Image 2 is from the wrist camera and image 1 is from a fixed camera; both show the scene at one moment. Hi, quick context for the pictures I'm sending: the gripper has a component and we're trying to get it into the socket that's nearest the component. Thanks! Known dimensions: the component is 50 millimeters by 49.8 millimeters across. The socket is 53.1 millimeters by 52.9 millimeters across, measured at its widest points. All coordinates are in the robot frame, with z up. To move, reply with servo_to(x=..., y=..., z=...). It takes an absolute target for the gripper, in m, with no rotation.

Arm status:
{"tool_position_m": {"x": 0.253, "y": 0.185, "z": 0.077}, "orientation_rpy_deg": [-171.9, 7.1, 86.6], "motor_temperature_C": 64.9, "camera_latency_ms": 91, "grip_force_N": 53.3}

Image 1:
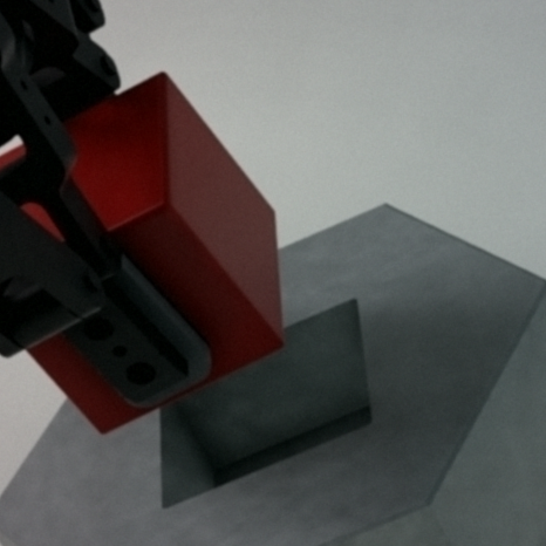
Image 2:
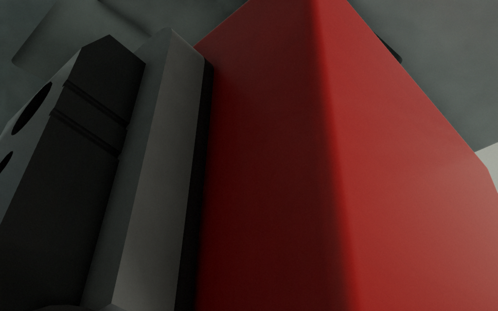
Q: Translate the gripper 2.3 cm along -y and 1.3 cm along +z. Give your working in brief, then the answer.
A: Now at {"x": 0.253, "y": 0.185, "z": 0.077}
Move by {"x": 0.000, "y": -0.023, "z": 0.013}
x: 0.253 + 0.000 = 0.253
y: 0.185 - 0.023 = 0.162
z: 0.077 + 0.013 = 0.090
Final answer: servo_to(x=0.253, y=0.162, z=0.090)

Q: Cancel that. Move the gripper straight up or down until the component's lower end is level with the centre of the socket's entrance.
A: servo_to(x=0.253, y=0.185, z=0.057)
